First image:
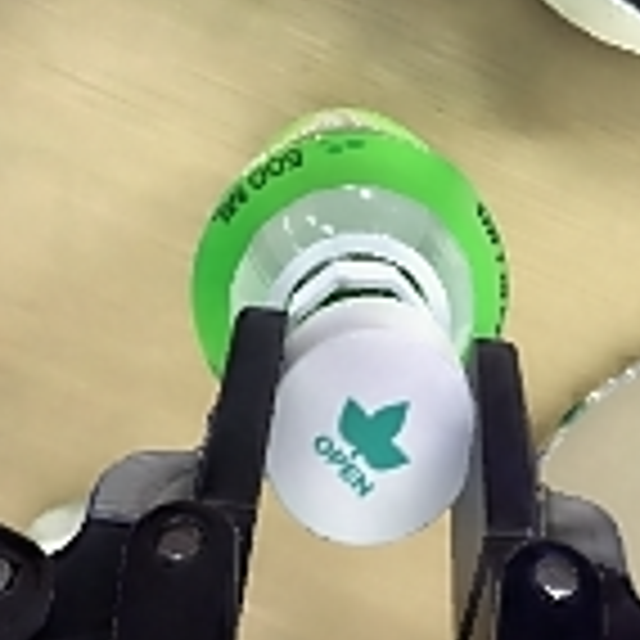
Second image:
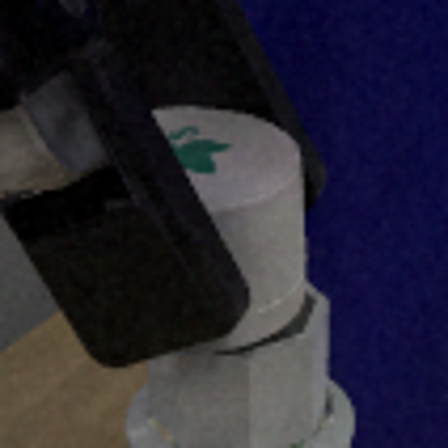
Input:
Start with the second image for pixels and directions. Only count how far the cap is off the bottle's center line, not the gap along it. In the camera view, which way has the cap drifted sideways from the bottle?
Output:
To the left
